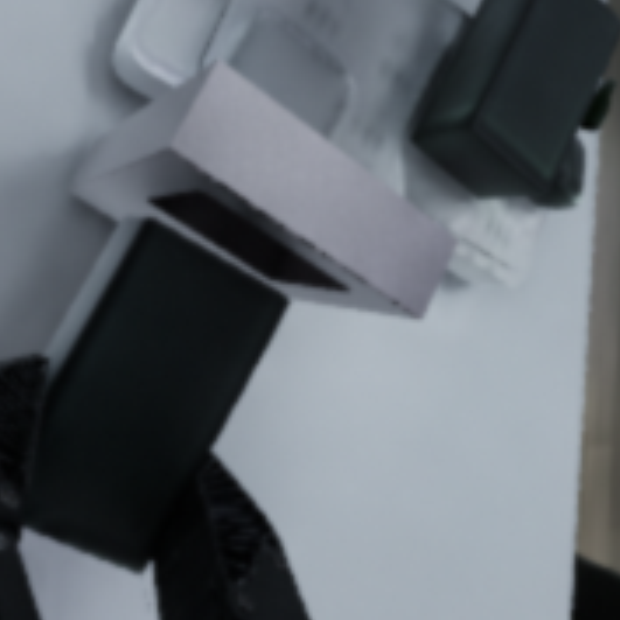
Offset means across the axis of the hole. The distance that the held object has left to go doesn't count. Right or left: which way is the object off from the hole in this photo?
It's off to the left.
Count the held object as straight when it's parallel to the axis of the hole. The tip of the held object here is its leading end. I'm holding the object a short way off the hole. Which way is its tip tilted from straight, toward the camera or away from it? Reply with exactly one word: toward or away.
toward
